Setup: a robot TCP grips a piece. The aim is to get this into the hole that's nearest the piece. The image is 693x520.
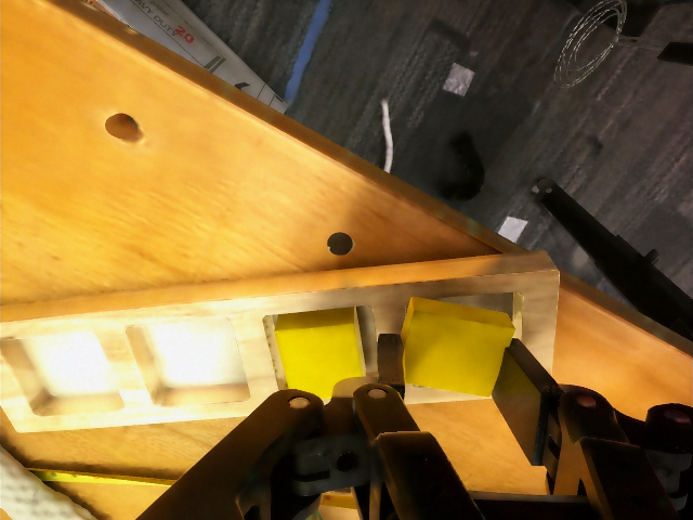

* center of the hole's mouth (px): [464, 342]
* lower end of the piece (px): [448, 338]
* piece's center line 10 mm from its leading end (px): [453, 355]
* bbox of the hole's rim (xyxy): [404, 290, 523, 388]
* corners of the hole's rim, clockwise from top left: [404, 300], [523, 290], [520, 380], [412, 388]
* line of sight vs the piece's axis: 31°
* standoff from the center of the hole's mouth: 9.6 mm
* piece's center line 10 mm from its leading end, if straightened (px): [452, 357]
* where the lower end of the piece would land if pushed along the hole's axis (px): [444, 322]

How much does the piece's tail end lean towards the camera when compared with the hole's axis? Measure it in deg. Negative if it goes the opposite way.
5

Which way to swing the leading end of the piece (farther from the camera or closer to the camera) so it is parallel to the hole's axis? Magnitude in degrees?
5° closer

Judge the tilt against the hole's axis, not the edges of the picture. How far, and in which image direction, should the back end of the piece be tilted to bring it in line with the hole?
2° to the left

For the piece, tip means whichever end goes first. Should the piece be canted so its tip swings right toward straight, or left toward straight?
Right

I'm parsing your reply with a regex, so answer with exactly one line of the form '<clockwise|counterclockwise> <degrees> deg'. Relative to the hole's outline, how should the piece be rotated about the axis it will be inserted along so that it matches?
counterclockwise 17 deg

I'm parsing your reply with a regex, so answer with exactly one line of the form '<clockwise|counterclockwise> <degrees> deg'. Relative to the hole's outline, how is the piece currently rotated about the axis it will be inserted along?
clockwise 17 deg

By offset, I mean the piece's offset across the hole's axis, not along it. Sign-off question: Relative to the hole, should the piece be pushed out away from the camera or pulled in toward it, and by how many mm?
Out away from the camera, 10.1 mm

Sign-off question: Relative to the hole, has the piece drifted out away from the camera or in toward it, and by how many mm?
In toward the camera, 10.1 mm

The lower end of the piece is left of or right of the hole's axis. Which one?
left

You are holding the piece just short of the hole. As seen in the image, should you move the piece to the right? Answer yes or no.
Yes

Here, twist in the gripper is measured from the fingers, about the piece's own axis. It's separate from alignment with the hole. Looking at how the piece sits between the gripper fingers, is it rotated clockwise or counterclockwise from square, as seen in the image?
Clockwise

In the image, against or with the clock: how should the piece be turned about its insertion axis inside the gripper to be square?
against the clock

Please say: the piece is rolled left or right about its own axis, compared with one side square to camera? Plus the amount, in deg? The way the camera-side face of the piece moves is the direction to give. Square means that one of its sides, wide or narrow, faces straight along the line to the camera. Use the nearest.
29° right
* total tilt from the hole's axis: 5°
